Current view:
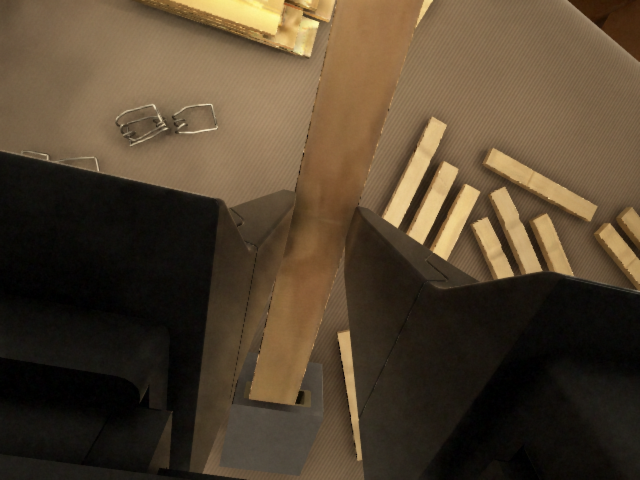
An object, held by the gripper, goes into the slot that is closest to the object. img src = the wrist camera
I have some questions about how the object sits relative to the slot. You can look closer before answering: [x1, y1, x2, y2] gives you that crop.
[190, 230, 400, 440]
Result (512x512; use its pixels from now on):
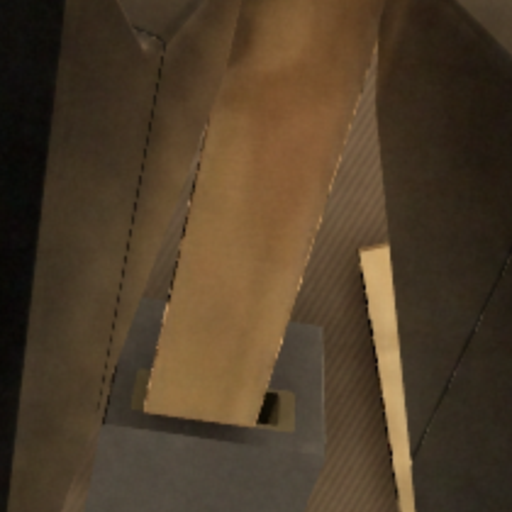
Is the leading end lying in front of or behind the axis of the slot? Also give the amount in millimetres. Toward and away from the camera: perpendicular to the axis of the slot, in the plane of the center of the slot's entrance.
5.7 mm in front
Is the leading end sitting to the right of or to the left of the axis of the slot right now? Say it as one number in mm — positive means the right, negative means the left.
-1.9
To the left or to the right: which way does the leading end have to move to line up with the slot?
right
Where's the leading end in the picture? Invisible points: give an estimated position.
(200, 413)
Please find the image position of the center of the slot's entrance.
(215, 400)
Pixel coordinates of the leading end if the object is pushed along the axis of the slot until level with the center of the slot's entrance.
(196, 424)
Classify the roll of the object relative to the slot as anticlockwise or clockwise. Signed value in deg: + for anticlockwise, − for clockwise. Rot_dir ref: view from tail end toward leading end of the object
0
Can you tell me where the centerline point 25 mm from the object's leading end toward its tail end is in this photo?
(228, 310)
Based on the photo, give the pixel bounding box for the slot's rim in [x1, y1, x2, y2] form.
[147, 374, 279, 426]
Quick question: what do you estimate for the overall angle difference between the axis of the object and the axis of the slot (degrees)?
1
